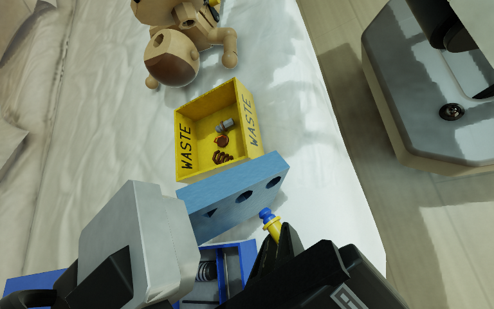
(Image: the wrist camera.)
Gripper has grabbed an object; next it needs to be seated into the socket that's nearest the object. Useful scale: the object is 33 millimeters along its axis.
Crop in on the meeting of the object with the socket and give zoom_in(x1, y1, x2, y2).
zoom_in(210, 160, 310, 260)
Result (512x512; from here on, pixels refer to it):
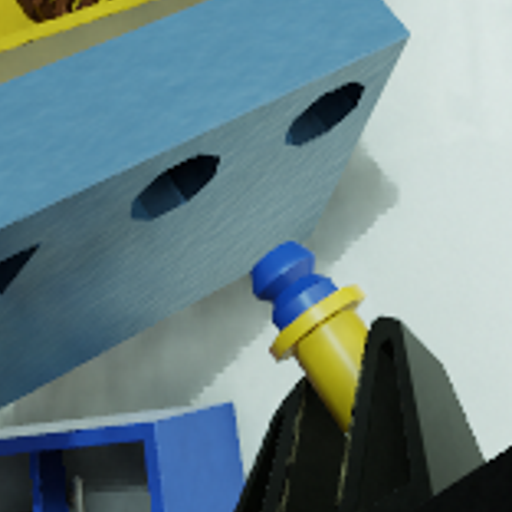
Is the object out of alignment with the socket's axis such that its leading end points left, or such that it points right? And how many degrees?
Left, 1 deg
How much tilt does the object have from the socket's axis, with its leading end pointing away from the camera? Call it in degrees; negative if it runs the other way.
-3
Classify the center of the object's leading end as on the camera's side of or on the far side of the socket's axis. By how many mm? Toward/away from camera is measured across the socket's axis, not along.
Far side, 4.2 mm
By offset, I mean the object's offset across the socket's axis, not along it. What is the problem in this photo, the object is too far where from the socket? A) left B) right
B
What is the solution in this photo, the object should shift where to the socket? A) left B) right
A
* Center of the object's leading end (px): (272, 257)
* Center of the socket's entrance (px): (175, 187)
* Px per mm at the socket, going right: 5.1
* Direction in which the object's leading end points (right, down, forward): [-0.54, -0.71, 0.45]
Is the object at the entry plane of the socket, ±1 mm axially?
No
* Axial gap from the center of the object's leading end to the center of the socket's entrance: 20.8 mm
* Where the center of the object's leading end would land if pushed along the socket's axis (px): (214, 170)
